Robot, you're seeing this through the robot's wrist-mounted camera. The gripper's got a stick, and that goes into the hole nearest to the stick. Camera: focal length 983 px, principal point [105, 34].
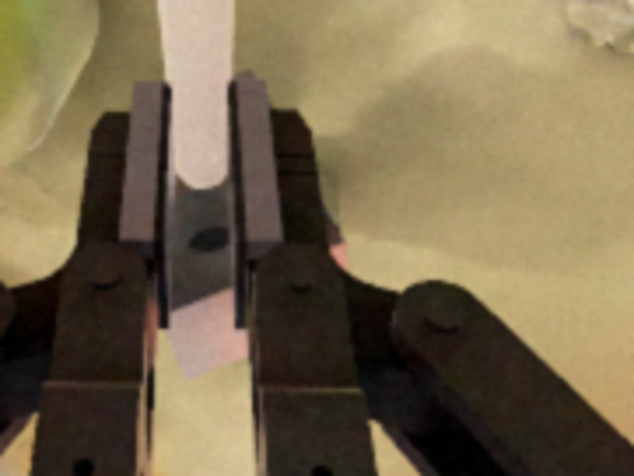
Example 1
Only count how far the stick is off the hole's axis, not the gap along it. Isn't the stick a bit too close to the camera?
No
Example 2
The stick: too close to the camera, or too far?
Too far
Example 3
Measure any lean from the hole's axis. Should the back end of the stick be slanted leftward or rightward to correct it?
It should be slanted leftward.
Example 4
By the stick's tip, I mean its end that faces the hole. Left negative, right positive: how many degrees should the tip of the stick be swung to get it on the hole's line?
9°
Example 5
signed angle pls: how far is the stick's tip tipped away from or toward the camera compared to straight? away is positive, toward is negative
-20°
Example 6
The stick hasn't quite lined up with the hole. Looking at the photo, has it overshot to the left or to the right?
It has overshot to the right.
